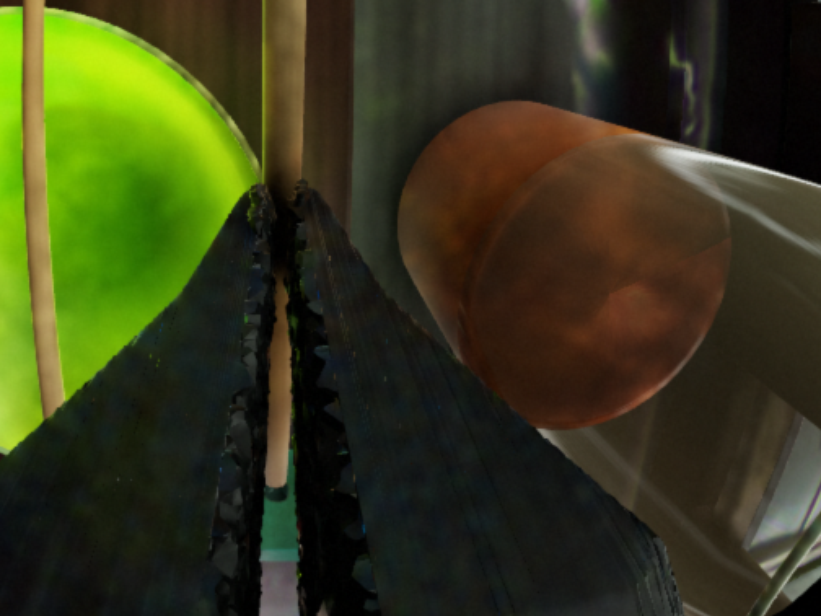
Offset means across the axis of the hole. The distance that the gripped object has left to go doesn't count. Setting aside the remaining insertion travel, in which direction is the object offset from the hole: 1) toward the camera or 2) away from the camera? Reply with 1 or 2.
1
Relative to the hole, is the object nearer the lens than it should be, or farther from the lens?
Nearer
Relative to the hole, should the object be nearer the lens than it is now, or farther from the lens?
Farther
